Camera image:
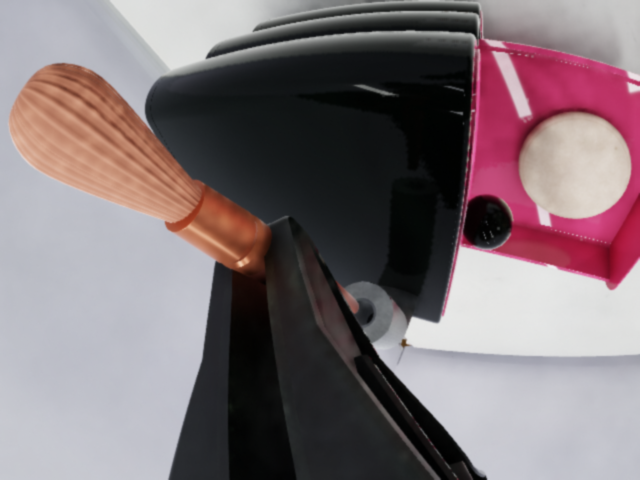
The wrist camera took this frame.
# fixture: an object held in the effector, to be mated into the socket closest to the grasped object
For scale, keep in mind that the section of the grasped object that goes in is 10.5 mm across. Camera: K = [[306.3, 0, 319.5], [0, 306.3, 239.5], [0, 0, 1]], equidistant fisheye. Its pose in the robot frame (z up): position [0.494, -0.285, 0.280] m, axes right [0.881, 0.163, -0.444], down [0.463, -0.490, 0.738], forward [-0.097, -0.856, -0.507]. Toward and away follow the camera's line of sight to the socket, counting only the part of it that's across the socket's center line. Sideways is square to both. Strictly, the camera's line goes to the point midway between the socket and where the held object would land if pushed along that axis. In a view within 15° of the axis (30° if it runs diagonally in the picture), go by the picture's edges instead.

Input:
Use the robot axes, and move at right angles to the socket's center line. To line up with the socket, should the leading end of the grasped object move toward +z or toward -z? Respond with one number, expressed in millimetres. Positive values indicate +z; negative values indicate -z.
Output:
0.5

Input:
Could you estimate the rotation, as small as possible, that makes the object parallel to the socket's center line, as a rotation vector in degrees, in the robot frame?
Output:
[0, 0, -1]
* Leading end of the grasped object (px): (352, 307)
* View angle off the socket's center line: 17°

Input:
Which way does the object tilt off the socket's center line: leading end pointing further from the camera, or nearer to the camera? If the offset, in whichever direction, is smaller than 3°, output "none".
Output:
none
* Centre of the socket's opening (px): (361, 313)
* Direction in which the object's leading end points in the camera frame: [0.38, 0.37, 0.85]

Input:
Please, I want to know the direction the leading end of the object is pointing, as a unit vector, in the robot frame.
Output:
[0.42, -0.84, -0.33]

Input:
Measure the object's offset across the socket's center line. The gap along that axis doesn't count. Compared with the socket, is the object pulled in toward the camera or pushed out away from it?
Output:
Pushed out

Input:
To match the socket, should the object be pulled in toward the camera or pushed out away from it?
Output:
Pulled in
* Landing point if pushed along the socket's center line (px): (358, 310)
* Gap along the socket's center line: 9.5 mm
